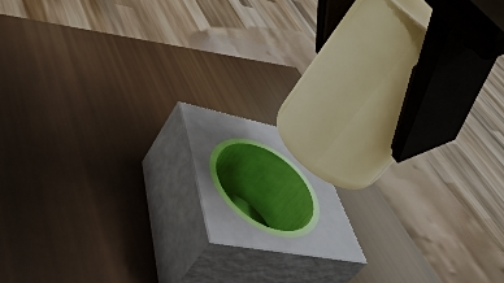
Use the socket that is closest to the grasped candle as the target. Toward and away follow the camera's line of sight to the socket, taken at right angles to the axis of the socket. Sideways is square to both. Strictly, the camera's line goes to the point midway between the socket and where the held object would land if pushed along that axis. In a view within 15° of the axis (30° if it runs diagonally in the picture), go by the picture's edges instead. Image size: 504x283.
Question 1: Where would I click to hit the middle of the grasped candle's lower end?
(325, 146)
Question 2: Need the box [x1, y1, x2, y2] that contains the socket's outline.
[216, 143, 313, 231]
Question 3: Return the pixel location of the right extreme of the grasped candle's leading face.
(371, 182)
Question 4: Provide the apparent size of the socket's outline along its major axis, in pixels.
113 px
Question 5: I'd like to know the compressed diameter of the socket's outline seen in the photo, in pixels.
66 px
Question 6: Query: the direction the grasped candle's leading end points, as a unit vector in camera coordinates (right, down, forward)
[-0.48, 0.71, 0.52]
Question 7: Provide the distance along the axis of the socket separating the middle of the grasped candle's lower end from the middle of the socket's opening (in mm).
34.3 mm
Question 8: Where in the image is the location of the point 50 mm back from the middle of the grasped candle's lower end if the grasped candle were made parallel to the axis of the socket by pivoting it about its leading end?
(397, 58)
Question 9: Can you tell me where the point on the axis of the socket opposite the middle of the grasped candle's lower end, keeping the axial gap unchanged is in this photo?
(306, 133)
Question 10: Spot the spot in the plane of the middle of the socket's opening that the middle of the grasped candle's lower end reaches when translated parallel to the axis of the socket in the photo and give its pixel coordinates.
(283, 196)
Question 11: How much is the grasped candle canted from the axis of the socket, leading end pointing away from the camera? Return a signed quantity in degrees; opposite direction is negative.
1
